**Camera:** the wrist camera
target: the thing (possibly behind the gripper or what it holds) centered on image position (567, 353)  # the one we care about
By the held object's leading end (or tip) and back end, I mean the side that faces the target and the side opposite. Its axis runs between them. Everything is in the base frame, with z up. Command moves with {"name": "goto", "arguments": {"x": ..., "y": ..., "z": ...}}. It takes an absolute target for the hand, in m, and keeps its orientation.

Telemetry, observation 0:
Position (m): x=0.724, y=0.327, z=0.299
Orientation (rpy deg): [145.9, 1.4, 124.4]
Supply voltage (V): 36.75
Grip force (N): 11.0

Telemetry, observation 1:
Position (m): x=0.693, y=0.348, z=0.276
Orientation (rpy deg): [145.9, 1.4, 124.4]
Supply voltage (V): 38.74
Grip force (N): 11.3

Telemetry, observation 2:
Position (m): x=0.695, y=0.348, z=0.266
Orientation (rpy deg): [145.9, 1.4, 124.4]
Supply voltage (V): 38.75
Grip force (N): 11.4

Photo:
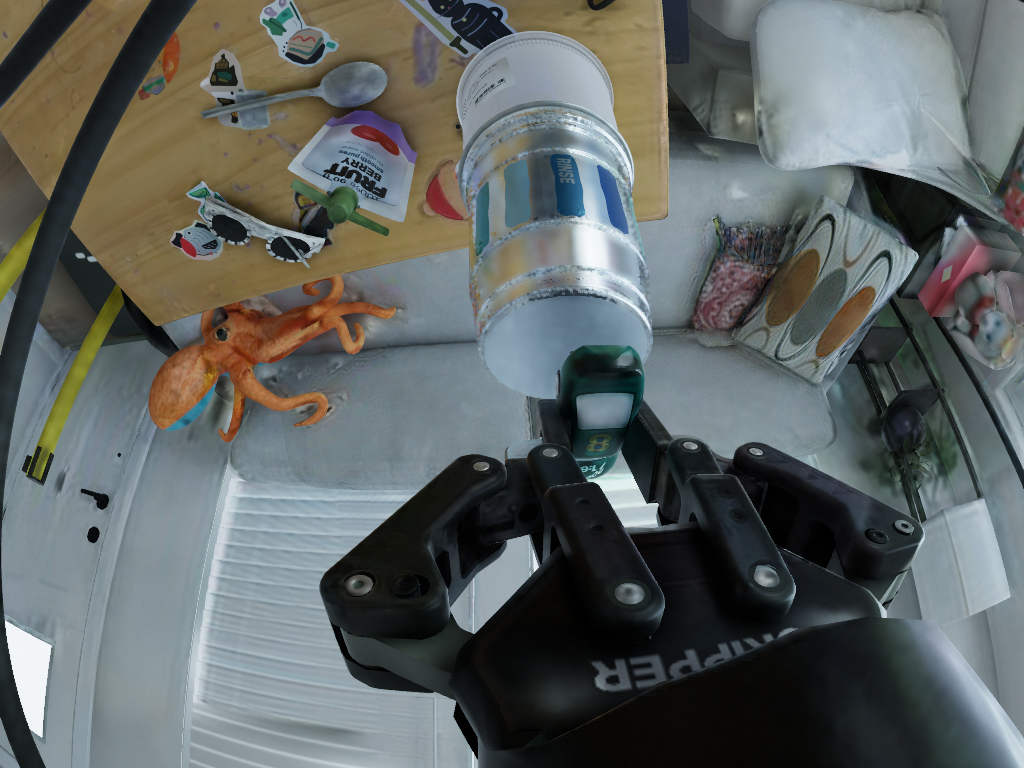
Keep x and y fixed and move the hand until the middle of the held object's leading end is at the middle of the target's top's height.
{"name": "goto", "arguments": {"x": 0.695, "y": 0.348, "z": 0.246}}
